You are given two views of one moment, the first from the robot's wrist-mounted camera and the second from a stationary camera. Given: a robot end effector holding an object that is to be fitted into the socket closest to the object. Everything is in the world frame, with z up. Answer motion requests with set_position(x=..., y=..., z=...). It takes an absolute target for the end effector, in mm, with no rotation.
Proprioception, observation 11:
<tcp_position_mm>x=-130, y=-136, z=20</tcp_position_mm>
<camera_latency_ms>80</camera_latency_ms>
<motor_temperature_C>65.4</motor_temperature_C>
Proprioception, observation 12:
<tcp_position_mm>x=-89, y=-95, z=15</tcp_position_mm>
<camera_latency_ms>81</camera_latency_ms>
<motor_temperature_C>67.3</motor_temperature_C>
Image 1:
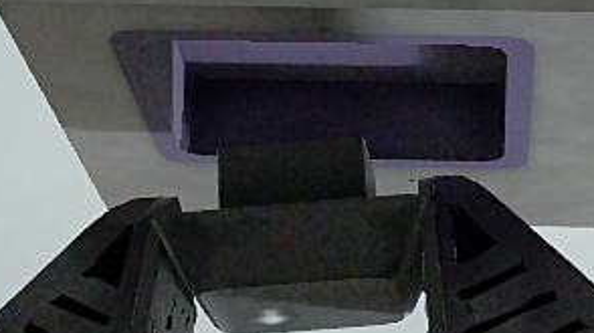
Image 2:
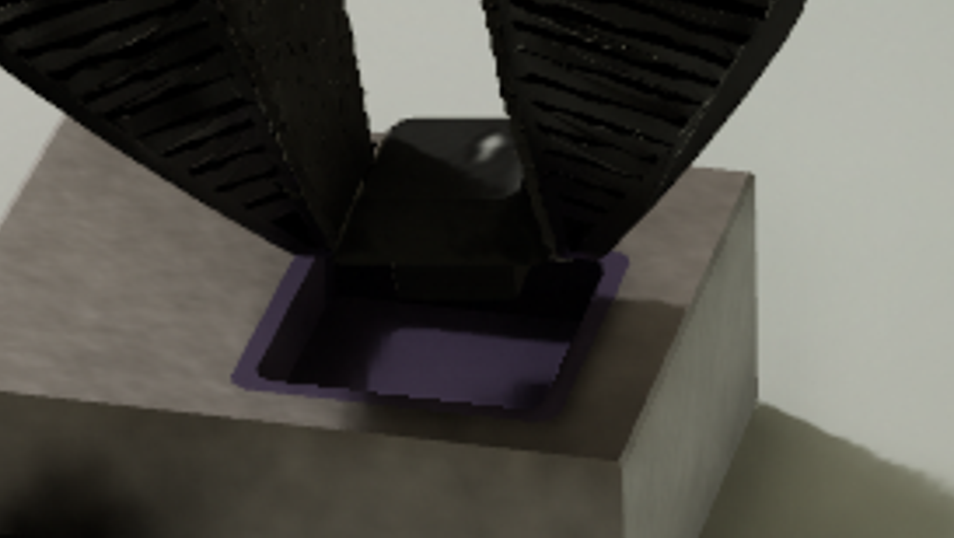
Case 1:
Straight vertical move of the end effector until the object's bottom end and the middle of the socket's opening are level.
set_position(x=-89, y=-95, z=12)
